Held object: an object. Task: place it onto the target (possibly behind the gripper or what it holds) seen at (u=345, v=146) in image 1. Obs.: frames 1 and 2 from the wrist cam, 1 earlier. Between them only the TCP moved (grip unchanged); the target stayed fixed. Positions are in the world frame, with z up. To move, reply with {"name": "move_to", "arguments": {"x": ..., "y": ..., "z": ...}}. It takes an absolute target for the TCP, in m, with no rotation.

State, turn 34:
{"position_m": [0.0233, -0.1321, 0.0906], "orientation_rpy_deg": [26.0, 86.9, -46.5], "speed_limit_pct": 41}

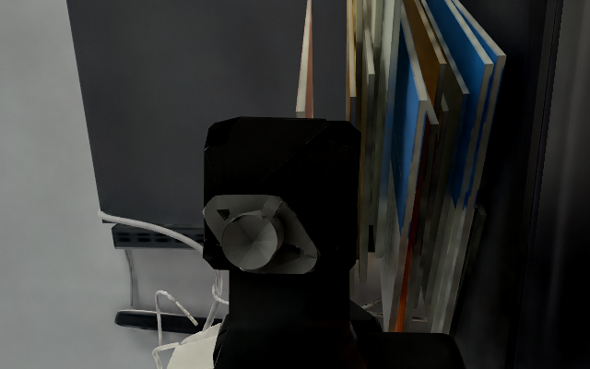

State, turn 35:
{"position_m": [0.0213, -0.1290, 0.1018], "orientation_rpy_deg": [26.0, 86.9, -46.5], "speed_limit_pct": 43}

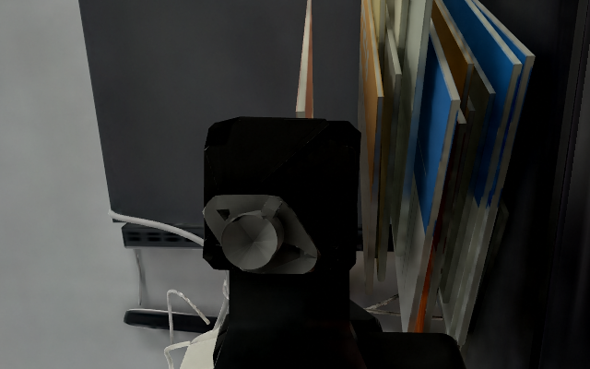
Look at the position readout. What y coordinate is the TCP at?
-0.1290 m
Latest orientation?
[26.0, 86.9, -46.5]
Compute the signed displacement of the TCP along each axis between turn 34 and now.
[-0.0020, 0.0031, 0.0112]
